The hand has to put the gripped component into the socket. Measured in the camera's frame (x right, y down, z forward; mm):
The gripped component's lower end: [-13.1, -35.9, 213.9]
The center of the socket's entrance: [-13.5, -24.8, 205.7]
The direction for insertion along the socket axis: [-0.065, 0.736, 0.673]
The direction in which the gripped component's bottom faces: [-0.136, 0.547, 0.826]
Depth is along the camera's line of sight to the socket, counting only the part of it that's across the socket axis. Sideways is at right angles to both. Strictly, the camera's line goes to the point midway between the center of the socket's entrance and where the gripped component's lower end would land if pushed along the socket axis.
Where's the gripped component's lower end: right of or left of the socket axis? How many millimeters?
Right, 0.6 mm

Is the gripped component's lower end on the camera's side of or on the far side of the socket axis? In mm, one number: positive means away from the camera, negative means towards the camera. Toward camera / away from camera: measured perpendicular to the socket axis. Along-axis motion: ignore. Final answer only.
13.5

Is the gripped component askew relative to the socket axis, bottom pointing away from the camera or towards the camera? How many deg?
Away, 14.0°

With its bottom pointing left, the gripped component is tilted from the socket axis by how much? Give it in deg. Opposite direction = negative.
3.7
